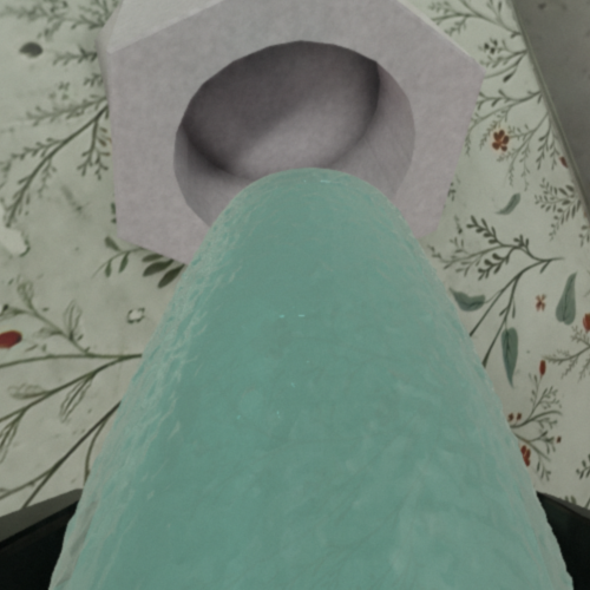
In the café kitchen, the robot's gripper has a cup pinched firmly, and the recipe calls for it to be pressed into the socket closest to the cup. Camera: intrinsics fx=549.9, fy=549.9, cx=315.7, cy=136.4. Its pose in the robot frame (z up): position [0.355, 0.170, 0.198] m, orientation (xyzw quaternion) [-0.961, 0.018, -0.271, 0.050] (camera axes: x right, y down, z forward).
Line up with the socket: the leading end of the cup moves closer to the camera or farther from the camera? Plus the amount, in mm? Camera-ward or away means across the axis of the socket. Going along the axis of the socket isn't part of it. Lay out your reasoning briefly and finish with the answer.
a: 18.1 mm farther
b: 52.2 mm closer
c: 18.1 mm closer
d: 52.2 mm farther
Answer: Leading end at (310,242), socket at (298,156)
Gap along the axis ≈ 15.9 mm
Pushed straight in, it lands at (300,207)
Its miss has a component of 49.2 px farther from the camera
Scale that way ≈ 2.72 px/mm
Offset = 49.2 / 2.72 = 18.1 mm
Answer: c
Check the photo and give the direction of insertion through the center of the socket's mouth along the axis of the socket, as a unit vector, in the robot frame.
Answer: [0.28, 0.59, -0.76]
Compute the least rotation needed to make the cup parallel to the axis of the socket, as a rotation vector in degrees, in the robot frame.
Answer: [-3, 8, 5]
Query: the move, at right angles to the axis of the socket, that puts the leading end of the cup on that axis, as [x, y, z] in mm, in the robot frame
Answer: [-5.1, 14.8, 9.7]
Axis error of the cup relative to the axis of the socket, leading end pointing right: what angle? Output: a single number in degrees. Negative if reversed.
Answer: 10
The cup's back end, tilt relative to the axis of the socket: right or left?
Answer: Left
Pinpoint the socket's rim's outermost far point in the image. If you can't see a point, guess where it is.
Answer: (322,243)
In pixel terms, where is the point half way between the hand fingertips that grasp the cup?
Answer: (308,534)
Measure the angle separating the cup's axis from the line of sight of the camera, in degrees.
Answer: 42
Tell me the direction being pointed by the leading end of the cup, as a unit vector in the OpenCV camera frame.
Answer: [-0.01, -0.52, 0.85]
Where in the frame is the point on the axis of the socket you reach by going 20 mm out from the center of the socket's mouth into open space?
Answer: (311,198)
